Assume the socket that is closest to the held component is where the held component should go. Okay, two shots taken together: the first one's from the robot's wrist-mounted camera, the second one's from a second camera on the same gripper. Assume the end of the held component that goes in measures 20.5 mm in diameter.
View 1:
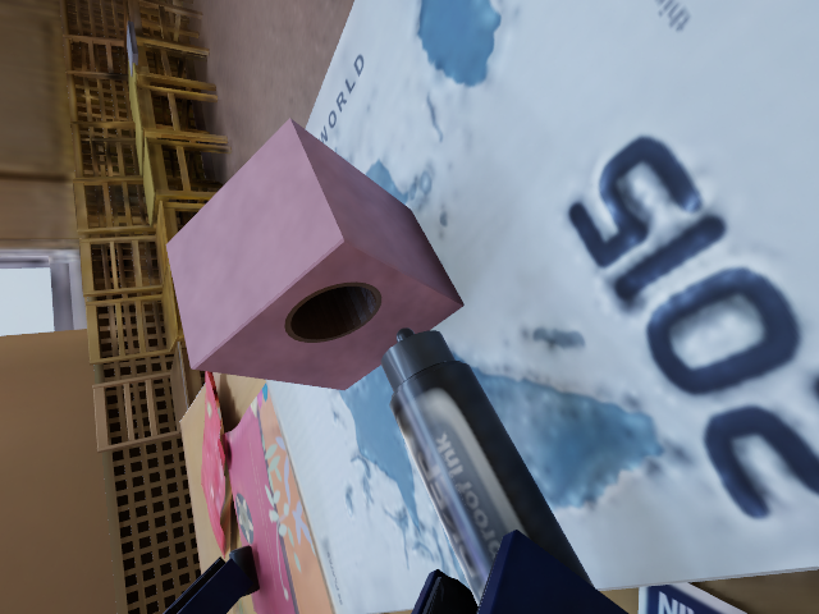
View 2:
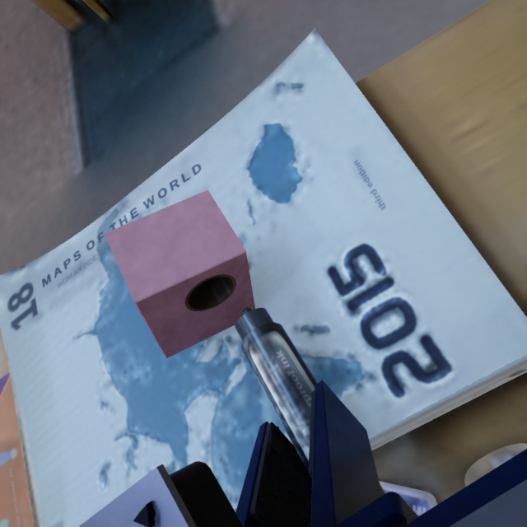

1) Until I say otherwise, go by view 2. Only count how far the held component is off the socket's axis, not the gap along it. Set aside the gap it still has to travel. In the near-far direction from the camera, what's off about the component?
It's too far from the camera.
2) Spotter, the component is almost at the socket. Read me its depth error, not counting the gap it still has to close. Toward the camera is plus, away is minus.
-9.4 mm
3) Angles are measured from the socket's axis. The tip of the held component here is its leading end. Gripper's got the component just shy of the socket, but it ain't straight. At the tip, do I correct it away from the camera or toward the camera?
Away
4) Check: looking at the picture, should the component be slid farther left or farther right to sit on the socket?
Farther left
